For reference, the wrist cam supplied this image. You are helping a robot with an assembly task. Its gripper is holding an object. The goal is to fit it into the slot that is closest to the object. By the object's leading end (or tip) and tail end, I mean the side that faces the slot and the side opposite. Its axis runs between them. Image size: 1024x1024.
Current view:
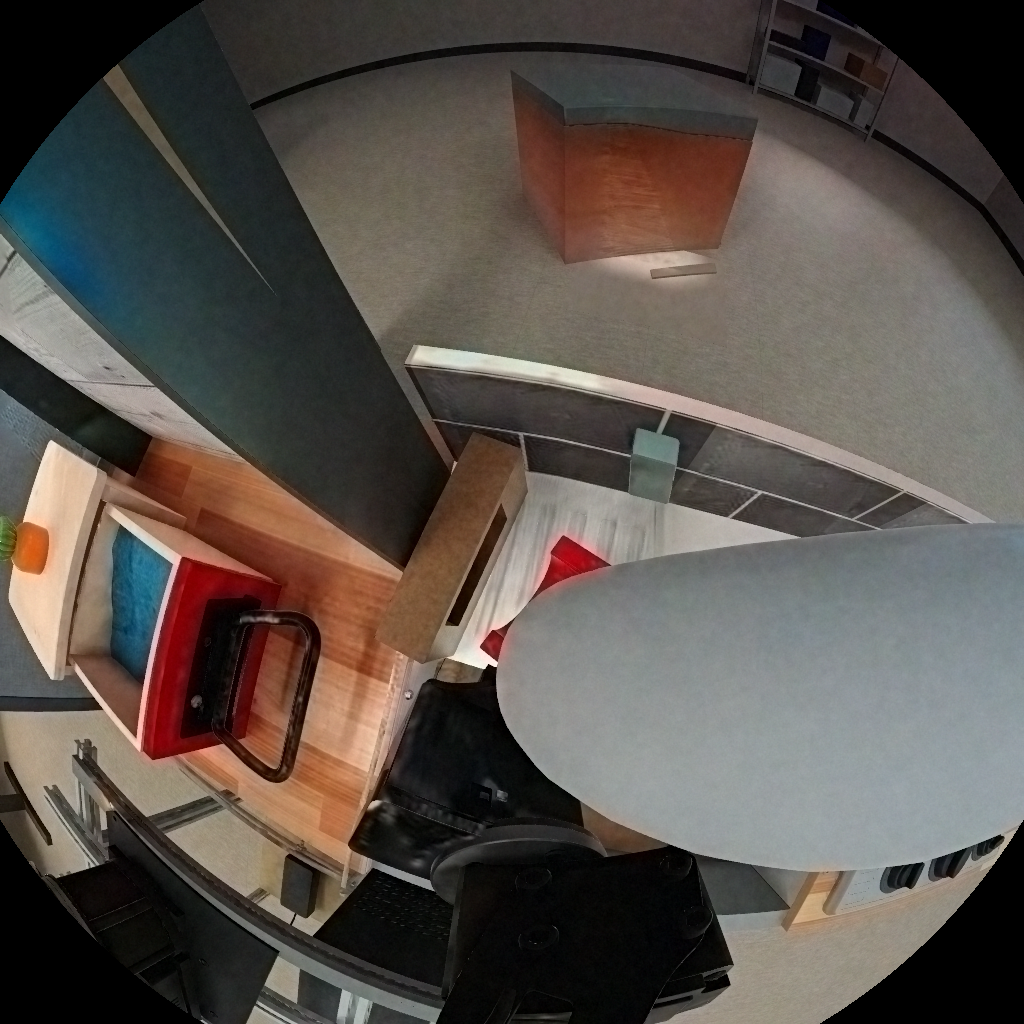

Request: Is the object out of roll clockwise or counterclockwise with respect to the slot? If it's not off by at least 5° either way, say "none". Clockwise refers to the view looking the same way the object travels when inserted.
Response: none
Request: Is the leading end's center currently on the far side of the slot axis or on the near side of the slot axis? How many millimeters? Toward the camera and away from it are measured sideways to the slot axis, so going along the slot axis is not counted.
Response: Can't tell exactly from this view: somewhere between 12.0 mm to the near side and 2.0 mm to the near side. I'd look again from closer, or from another side.
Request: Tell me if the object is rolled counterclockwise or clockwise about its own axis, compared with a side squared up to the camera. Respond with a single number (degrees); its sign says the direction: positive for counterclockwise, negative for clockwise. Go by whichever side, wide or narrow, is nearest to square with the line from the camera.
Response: -2
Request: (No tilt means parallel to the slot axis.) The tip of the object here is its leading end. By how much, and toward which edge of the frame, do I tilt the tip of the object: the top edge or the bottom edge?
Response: 12° toward the bottom edge
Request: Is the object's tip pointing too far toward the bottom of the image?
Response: No
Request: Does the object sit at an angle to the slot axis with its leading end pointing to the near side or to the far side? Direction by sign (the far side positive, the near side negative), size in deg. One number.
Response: 13
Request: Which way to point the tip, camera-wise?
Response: Toward the camera.
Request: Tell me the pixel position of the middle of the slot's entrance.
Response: [478, 568]
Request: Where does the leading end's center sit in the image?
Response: [528, 596]
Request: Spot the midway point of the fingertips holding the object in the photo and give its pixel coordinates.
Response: [519, 658]
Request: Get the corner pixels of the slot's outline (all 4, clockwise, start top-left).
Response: [501, 502], [507, 518], [458, 626], [444, 625]
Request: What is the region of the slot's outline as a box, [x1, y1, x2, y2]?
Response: [444, 502, 507, 626]
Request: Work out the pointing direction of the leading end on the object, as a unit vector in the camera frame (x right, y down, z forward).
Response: [-0.76, -0.49, 0.42]
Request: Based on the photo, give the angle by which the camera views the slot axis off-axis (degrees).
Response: 78
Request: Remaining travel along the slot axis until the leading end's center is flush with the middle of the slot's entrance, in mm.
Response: 28.0 mm
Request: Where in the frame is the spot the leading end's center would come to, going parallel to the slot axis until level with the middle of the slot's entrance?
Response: [473, 572]
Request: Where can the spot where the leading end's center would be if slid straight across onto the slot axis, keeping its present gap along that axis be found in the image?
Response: [531, 591]
